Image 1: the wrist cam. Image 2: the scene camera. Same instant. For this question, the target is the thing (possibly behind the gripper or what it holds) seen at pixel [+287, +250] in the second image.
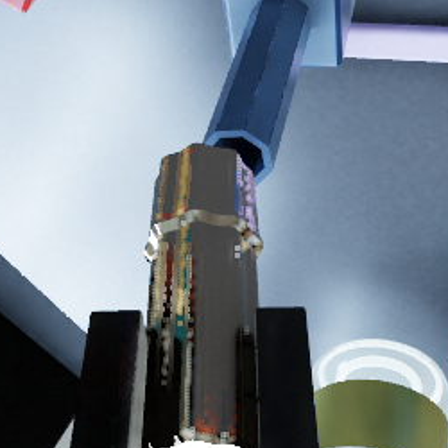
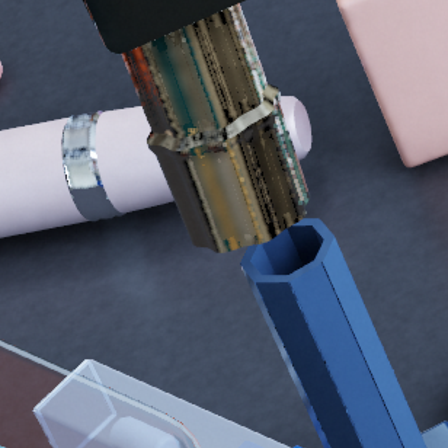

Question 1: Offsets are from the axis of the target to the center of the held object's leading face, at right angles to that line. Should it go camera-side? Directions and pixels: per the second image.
No.

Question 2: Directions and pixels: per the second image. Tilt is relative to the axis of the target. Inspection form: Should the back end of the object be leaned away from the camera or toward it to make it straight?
The back end should be leaned 12° toward the camera.

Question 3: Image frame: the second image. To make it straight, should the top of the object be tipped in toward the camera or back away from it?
It should be tipped 12 degrees in toward the camera.

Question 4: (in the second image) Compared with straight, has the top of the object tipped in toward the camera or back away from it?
It has tipped 12 degrees back away from the camera.

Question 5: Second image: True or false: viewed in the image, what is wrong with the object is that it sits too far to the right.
False

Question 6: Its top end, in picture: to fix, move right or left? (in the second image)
left

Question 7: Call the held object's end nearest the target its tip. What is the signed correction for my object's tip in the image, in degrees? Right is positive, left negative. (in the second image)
4°
